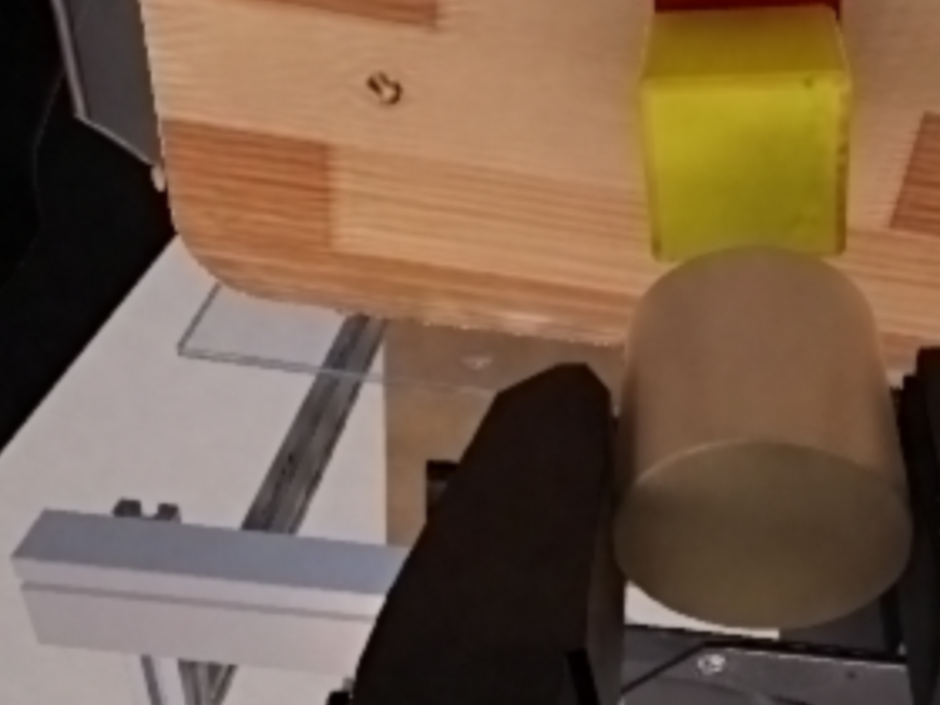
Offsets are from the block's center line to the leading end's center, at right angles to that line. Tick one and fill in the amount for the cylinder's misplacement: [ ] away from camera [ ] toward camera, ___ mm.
Away from camera, 2.5 mm
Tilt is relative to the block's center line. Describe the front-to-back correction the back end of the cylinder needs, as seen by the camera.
Leaning toward the camera
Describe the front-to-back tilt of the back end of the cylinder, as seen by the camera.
Leaning away from the camera
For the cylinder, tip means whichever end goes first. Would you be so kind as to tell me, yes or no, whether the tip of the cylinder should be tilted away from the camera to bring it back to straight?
Yes
